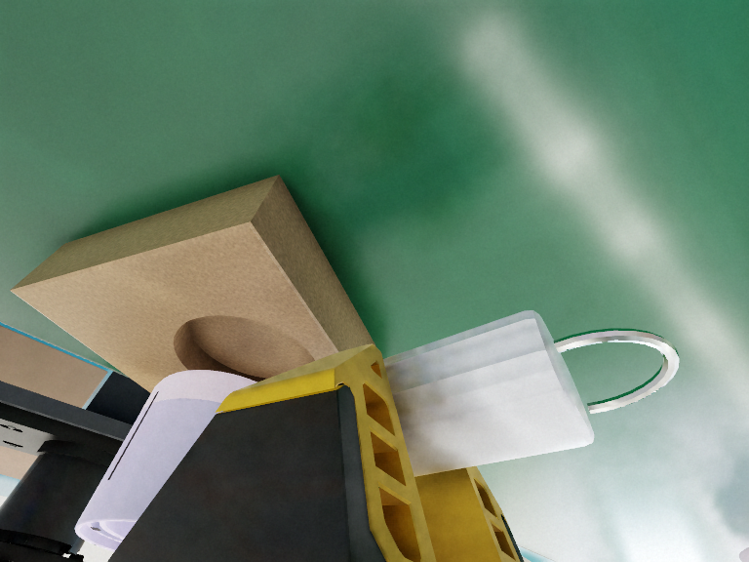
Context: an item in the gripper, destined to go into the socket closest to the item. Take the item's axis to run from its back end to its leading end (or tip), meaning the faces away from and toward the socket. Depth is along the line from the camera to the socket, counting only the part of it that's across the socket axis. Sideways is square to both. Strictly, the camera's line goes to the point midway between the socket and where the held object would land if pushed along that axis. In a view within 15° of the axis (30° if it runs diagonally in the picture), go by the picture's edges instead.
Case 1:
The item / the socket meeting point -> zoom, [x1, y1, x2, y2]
[80, 270, 330, 520]
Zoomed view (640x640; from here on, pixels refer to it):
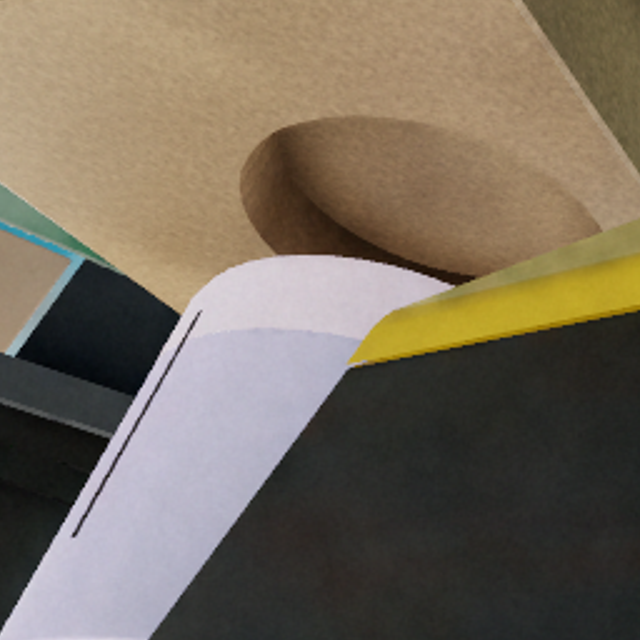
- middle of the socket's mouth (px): (429, 240)
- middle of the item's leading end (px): (378, 352)
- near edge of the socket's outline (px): (472, 136)
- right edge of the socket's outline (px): (602, 297)
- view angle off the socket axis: 60.0°
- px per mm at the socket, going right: 5.5
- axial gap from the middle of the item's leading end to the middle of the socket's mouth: 18 mm
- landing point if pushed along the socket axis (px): (414, 267)

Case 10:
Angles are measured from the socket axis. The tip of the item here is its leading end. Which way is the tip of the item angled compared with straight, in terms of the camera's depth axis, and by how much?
Away from the camera, 1.8°

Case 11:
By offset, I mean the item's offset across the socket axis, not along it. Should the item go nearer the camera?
Yes

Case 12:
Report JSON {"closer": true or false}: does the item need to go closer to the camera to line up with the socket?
{"closer": true}

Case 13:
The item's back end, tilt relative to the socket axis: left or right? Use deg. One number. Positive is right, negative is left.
1.3

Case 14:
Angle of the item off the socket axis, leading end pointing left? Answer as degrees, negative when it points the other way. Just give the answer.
1.3
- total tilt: 2.3°
